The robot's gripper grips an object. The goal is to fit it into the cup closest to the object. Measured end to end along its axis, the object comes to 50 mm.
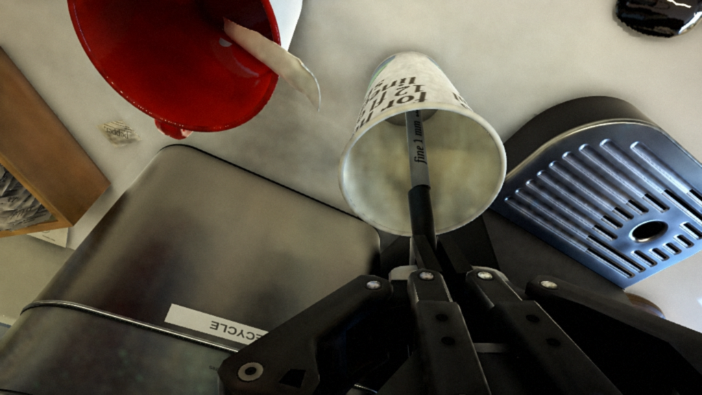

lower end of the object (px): (418, 194)
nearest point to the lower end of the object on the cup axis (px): (420, 185)
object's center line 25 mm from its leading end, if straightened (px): (423, 226)

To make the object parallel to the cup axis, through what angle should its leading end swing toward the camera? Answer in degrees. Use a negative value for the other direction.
-8

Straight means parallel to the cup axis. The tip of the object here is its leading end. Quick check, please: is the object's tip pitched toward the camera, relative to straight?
Yes
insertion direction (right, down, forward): [0.05, -0.65, 0.76]
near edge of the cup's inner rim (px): (409, 110)
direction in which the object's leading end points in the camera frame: [0.02, -0.75, 0.66]
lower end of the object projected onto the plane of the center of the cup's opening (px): (417, 189)
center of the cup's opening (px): (420, 180)

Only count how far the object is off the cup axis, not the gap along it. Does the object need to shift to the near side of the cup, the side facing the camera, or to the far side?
near
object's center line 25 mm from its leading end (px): (423, 231)
